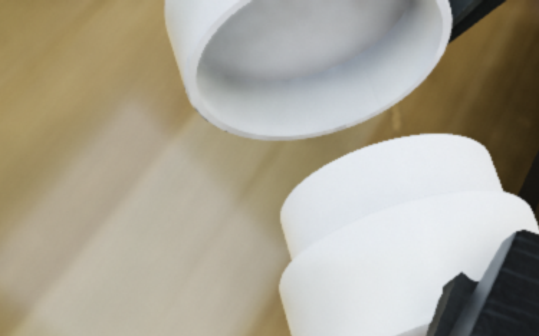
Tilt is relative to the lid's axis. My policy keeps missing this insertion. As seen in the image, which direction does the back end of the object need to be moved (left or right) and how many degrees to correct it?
Right, 2 degrees
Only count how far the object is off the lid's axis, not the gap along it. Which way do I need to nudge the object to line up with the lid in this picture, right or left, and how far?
Left, 1.6 mm
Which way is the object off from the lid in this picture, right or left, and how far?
Right, 1.6 mm
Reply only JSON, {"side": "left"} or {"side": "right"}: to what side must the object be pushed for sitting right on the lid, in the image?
{"side": "left"}
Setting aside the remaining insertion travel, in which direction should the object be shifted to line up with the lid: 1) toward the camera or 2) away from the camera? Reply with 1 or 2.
1
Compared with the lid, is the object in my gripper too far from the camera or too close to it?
It's too far from the camera.
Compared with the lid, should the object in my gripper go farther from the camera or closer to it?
It should go closer to the camera.
